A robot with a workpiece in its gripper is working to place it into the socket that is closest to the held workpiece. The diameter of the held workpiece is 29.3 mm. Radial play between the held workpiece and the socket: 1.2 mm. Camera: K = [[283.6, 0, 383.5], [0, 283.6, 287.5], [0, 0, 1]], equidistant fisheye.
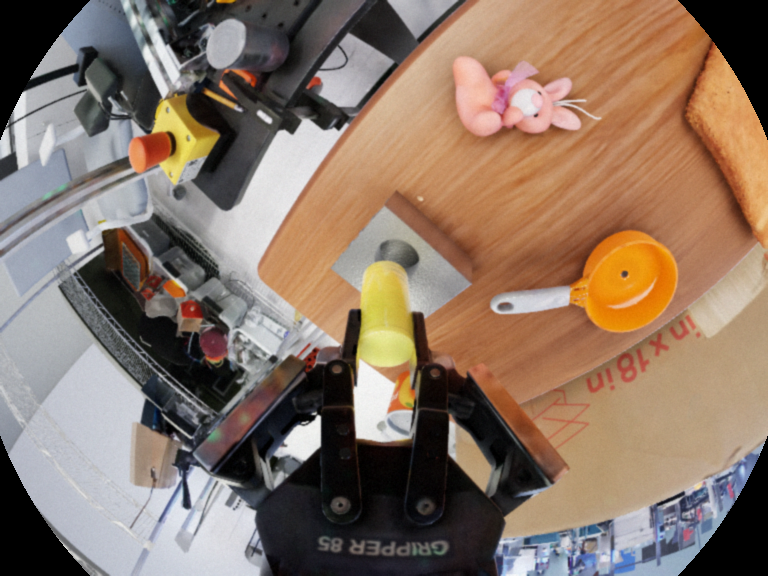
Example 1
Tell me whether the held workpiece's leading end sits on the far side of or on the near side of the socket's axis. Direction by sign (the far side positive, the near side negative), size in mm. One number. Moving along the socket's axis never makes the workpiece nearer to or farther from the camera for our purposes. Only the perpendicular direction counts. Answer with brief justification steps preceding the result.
Leading end at (385, 278), socket at (396, 260)
Gap along the axis ≈ 16.8 mm
Pushed straight in, it lands at (390, 266)
Its miss has a component of 7.8 px to the far side
Scale that way ≈ 1.21 px/mm
Offset = 7.8 / 1.21 = 6.4 mm
Answer: 6.4
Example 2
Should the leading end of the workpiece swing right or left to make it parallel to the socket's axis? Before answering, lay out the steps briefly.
Leading end at (385, 278)
50 mm back along its center line: (385, 336)
If it were straight, that would be at (361, 330)
The difference has a component of 24.2 px right
At about 1.91 px/mm, that's 24.2 / 1.91 = 12.7 mm
Its back end leans asin(12.7 / 50) = 15° that way, so its leading end points left
Answer: right
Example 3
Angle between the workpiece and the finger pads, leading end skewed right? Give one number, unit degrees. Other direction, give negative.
-1
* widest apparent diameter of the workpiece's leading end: 45 px
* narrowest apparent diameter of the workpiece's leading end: 36 px
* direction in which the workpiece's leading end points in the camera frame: [0.00, -0.62, 0.78]
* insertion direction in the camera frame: [0.25, -0.56, 0.79]
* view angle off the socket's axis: 32°
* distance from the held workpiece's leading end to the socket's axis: 6.7 mm
